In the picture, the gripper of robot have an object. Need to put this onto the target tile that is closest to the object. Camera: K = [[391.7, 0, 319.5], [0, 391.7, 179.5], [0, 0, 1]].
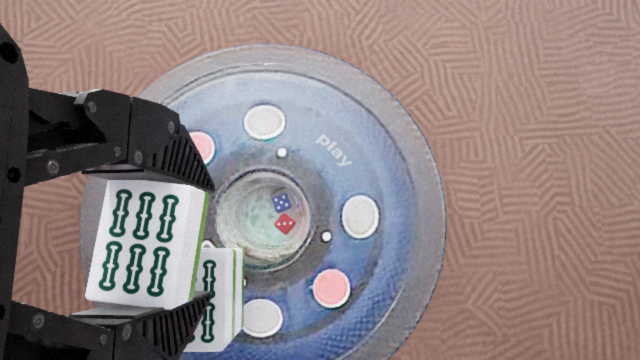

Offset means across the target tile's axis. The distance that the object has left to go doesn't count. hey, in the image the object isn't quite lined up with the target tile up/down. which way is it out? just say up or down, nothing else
up
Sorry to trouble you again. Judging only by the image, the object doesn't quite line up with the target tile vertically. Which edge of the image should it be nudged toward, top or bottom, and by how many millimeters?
Bottom, 30.3 mm
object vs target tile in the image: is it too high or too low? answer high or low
high
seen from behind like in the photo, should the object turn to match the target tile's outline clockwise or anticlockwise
anticlockwise
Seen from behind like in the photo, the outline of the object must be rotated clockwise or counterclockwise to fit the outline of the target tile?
counterclockwise
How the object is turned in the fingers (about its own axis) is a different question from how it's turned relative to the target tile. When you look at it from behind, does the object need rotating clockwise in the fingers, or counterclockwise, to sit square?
counterclockwise
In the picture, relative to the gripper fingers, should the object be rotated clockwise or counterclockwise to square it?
It should be rotated counterclockwise.
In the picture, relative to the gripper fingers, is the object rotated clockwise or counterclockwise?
It's rotated clockwise.
